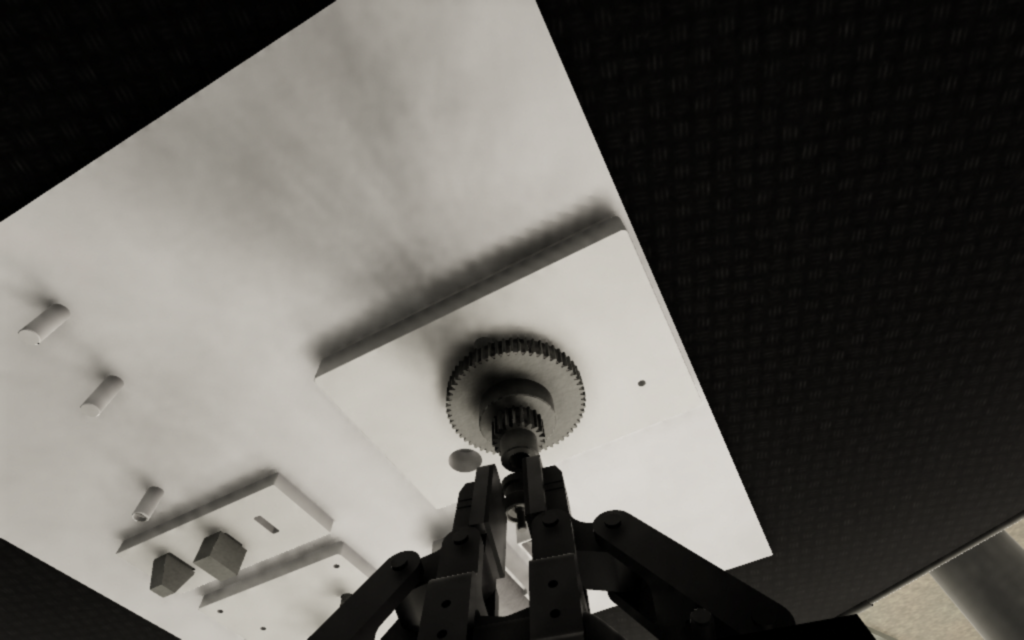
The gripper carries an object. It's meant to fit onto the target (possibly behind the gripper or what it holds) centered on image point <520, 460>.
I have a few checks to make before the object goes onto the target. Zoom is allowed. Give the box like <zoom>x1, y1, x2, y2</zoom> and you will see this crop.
<zoom>420, 430, 570, 580</zoom>
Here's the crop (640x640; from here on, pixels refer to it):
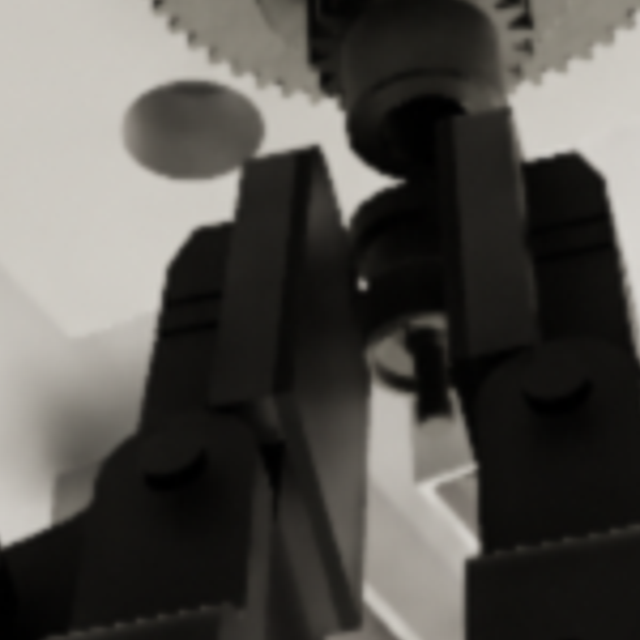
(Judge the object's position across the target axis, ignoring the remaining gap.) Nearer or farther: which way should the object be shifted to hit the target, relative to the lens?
Nearer
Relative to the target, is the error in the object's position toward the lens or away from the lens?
Away from the lens
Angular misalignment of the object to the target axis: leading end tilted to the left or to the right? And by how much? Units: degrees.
0°
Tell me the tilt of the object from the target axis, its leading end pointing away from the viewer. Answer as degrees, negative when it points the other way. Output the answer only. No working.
-2
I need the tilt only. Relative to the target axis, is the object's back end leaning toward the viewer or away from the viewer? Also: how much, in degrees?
2° away
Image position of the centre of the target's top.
(428, 130)
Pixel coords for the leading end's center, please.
(418, 225)
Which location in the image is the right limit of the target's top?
(510, 123)
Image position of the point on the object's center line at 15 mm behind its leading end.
(430, 362)
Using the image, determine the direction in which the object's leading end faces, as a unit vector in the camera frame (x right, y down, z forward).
[-0.06, -0.57, 0.82]
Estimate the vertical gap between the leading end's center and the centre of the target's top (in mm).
2.7
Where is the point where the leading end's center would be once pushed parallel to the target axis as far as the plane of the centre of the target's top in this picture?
(416, 203)
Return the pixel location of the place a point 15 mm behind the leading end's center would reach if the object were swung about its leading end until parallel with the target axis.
(428, 359)
